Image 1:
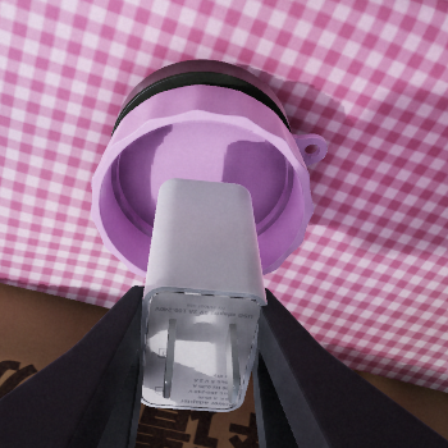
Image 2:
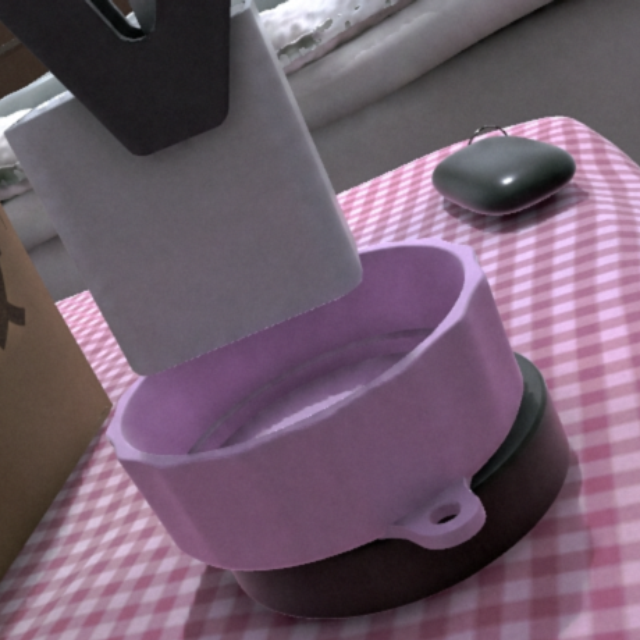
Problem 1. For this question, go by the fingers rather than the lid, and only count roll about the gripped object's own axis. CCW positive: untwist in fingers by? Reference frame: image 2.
+6°
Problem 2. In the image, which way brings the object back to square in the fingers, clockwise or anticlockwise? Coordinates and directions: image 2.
anticlockwise
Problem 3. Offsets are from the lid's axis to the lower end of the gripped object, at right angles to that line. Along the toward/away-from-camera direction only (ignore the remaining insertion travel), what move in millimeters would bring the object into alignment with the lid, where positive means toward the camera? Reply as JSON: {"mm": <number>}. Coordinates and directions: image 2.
{"mm": 1}
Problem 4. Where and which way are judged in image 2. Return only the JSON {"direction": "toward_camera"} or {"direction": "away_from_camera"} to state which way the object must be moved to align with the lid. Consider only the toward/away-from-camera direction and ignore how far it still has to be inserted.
{"direction": "toward_camera"}
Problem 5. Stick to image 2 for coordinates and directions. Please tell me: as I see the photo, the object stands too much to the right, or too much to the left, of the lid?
Too much to the left
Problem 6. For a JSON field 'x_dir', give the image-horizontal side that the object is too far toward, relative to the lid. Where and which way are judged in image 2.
left
